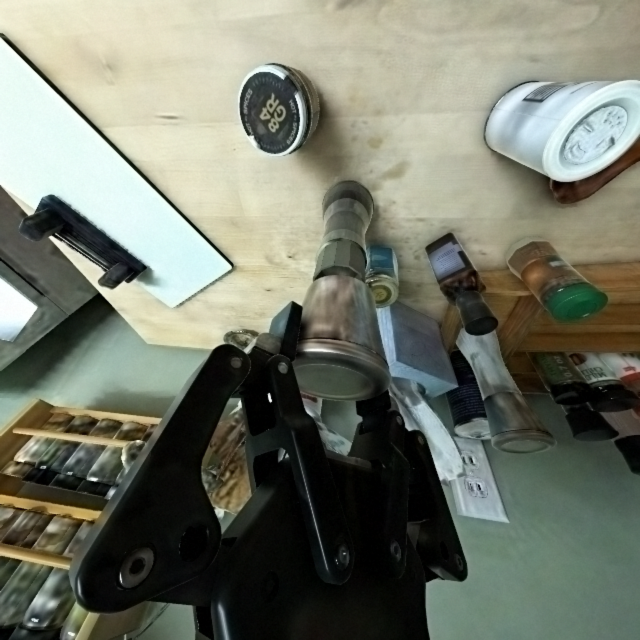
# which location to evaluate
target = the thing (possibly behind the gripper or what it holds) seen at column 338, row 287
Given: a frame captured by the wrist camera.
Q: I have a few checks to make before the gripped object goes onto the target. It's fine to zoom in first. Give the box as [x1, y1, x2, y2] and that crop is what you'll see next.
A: [240, 210, 490, 460]
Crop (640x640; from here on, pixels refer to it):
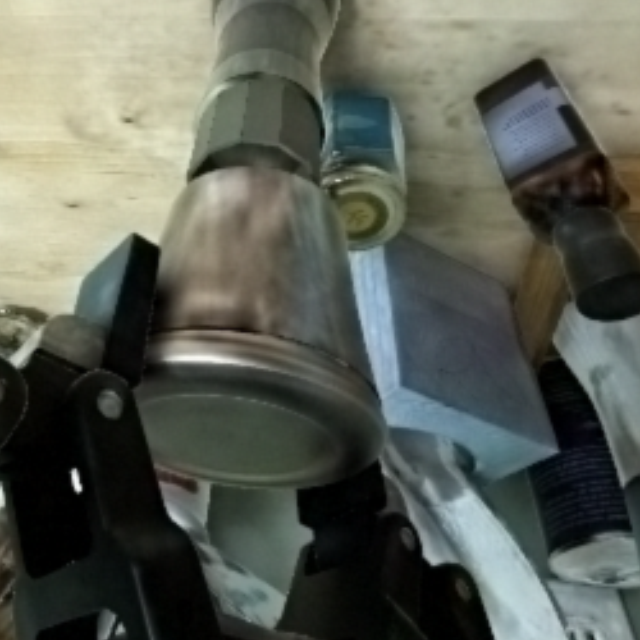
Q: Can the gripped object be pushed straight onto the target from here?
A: Not yet. Tilt the gripped object's back end 7° towards the camera, pivoting on its leading end. Move the gripped object 2.2 mm left and 7.3 mm away from the camera. Then slide it straight on.
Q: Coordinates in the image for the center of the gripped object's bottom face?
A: [255, 231]
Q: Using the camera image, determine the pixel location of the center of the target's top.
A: [251, 197]
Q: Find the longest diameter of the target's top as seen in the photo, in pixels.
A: 135
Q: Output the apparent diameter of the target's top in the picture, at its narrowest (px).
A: 108
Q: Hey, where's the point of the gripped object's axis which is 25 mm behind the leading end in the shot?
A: [246, 305]
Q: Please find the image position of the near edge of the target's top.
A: [257, 137]
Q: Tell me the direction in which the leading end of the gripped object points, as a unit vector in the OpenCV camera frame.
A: [0.14, -0.79, 0.59]
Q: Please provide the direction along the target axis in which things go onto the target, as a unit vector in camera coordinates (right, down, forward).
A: [0.12, -0.71, 0.69]
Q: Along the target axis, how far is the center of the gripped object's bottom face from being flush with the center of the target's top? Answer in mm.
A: 24.3 mm
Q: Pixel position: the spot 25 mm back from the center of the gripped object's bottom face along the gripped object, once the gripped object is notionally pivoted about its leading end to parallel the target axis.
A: [249, 297]
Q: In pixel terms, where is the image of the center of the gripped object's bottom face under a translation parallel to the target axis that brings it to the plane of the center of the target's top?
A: [260, 179]
